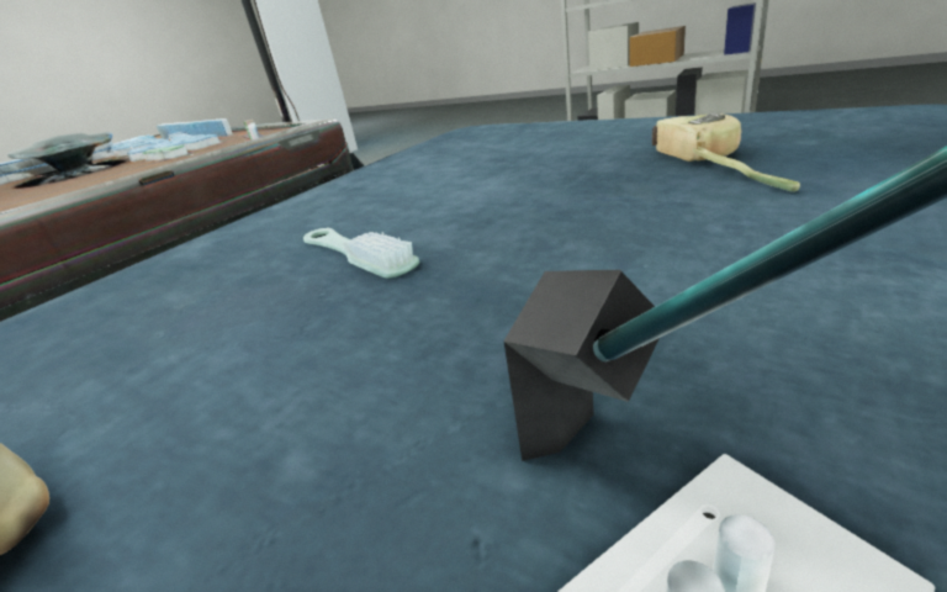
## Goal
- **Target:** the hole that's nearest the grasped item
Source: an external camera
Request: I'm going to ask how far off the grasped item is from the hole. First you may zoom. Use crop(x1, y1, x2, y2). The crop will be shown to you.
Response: crop(530, 280, 680, 430)
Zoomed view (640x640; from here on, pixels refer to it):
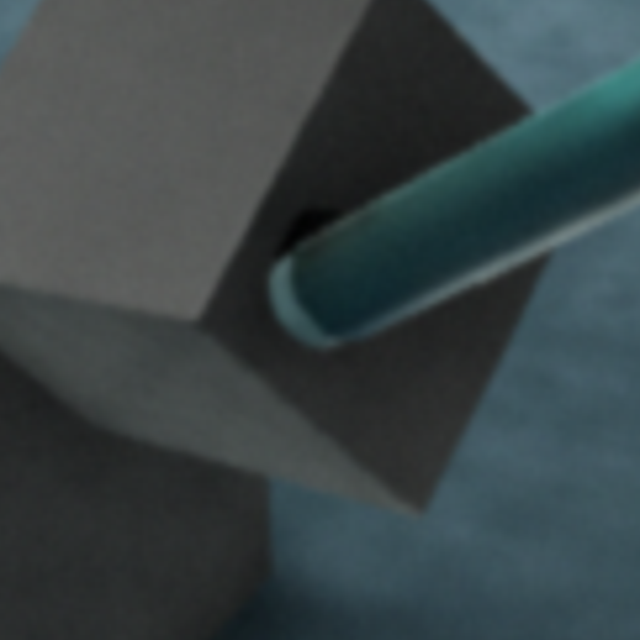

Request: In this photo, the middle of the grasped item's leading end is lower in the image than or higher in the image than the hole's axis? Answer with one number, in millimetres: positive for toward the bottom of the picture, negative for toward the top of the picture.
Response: 3.1

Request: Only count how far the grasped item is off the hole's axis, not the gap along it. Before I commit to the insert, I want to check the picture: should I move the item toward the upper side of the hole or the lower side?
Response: Move it toward the upper side in the picture.

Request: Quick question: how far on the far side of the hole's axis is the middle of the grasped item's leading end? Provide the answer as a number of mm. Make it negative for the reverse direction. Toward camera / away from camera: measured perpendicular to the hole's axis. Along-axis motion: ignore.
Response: -3.5

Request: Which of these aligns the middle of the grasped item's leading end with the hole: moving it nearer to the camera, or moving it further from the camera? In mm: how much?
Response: 3.5 mm further
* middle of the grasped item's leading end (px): [300, 305]
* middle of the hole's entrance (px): [318, 263]
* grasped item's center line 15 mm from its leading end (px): [468, 219]
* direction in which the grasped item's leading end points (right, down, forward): [-0.49, 0.45, 0.75]
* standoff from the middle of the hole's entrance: 2.3 mm
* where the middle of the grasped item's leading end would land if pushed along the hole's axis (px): [275, 301]
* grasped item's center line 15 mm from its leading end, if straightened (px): [480, 338]
